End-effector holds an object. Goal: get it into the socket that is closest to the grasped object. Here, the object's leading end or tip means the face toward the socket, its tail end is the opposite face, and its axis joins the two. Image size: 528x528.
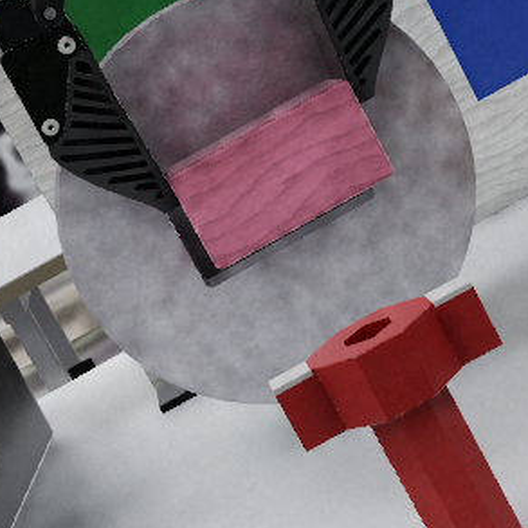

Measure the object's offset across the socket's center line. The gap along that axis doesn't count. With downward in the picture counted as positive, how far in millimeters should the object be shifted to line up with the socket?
+10 mm
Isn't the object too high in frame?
Yes
